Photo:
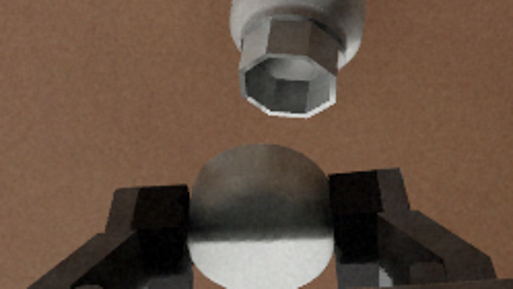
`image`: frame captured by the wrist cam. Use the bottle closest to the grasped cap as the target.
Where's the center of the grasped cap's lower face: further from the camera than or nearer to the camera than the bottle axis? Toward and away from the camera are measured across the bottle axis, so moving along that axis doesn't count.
Nearer
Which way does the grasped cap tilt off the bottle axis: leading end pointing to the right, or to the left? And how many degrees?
Left, 5°
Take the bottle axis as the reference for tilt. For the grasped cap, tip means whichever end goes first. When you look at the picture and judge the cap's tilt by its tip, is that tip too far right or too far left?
The tip is too far left.
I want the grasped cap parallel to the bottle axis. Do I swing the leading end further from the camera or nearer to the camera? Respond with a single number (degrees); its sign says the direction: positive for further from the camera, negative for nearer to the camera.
-16
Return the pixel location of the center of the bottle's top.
x=287, y=86
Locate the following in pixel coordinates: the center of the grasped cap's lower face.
x=261, y=197
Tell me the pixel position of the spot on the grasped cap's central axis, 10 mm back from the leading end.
x=260, y=231
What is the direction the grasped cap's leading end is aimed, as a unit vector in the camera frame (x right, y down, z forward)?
[0.03, -0.59, 0.81]
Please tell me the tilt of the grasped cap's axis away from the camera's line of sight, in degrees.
42°
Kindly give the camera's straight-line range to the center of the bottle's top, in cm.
22.0 cm
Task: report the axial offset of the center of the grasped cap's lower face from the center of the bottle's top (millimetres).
33.1 mm
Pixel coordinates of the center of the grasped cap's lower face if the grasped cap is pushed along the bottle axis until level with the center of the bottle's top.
x=280, y=77
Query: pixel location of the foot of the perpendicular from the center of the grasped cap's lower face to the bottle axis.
x=270, y=206
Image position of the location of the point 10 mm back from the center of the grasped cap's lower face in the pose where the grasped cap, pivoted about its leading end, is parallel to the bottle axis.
x=255, y=239
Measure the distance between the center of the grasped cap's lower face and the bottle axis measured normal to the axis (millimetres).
3.5 mm
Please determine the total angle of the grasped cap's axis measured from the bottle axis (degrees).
17°
